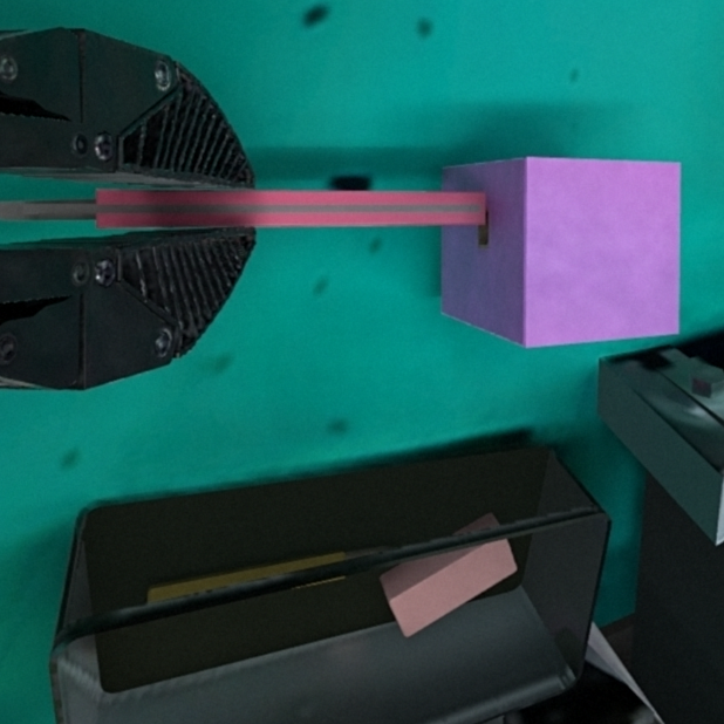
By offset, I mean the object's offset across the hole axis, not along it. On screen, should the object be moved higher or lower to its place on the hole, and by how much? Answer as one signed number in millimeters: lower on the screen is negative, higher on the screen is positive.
-6.4 mm

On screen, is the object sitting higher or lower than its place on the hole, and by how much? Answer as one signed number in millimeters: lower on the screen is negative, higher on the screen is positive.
+6.4 mm

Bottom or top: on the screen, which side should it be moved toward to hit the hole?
bottom

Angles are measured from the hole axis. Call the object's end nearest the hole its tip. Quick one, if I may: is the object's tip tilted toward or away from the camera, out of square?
Toward

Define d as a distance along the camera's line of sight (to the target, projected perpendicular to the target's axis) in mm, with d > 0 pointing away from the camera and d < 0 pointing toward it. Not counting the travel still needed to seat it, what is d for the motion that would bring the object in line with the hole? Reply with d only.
2.4

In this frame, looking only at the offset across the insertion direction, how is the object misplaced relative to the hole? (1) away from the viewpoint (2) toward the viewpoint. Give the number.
2
